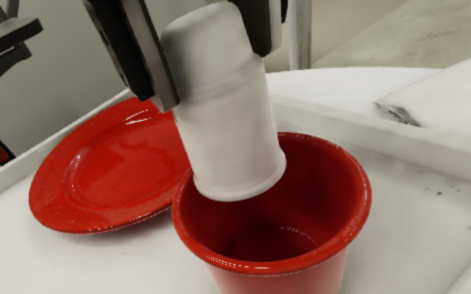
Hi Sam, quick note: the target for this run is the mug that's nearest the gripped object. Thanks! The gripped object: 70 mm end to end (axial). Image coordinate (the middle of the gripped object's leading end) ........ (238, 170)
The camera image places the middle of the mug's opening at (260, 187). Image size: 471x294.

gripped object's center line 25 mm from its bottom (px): (226, 127)
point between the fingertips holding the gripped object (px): (213, 78)
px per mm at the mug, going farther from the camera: 1.4
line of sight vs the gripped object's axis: 53.4°
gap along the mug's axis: 5 mm
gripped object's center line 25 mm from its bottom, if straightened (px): (228, 128)

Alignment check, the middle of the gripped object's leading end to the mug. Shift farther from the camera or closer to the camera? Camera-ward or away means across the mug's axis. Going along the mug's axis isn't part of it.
closer

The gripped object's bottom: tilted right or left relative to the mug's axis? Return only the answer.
right

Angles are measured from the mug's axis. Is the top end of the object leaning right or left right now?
Left

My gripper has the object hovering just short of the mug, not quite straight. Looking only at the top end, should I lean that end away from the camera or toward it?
Toward the camera.

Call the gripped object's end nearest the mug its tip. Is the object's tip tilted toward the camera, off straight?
Yes.
